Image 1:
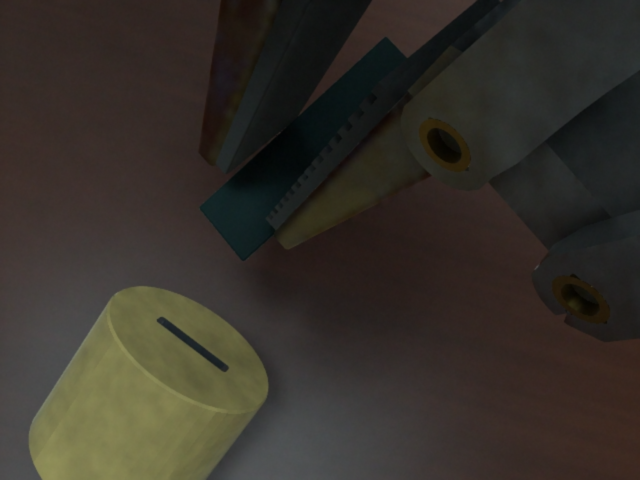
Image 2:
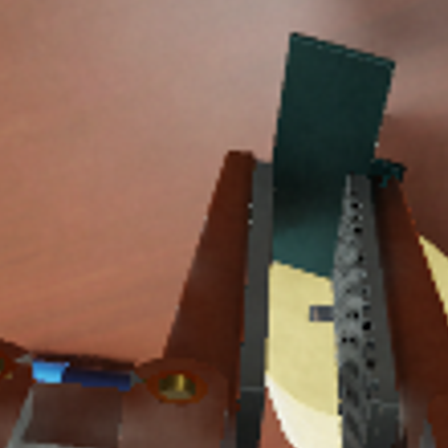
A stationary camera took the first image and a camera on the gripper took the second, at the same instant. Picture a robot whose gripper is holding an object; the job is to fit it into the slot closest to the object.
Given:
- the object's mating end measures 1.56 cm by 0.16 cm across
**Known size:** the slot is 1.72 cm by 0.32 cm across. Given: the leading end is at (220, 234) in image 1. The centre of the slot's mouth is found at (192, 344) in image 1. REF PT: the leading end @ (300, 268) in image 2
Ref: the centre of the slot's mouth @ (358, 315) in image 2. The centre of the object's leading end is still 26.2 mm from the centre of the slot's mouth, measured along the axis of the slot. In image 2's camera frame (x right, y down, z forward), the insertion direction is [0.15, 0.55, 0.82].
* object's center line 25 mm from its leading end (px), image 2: (318, 176)
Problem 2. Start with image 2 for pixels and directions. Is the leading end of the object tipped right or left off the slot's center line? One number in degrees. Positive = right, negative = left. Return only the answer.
-14
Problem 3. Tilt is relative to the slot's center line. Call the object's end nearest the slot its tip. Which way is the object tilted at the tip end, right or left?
Left
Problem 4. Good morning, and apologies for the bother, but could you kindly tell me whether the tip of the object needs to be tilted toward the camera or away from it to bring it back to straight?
Away
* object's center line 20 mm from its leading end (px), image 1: (290, 171)
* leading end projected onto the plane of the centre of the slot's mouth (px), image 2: (315, 330)
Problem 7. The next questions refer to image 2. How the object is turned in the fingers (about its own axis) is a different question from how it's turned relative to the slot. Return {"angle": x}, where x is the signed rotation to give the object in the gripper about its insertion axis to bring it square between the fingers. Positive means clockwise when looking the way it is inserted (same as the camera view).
{"angle": -14}
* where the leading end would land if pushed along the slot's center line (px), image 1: (158, 327)
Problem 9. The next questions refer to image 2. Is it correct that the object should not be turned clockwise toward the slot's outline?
Yes
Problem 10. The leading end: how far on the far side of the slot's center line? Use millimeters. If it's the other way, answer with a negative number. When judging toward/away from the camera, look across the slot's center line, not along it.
-1.4
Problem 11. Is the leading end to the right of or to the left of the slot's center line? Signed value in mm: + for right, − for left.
-8.7
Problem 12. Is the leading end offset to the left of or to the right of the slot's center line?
left
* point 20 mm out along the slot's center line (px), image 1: (240, 276)
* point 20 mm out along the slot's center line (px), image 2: (350, 267)
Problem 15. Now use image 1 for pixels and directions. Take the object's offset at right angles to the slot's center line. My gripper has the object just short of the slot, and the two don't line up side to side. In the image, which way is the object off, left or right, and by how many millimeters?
Left, 8.5 mm
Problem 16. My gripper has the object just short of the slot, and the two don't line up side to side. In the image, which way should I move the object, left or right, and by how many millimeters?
Right, 8.5 mm
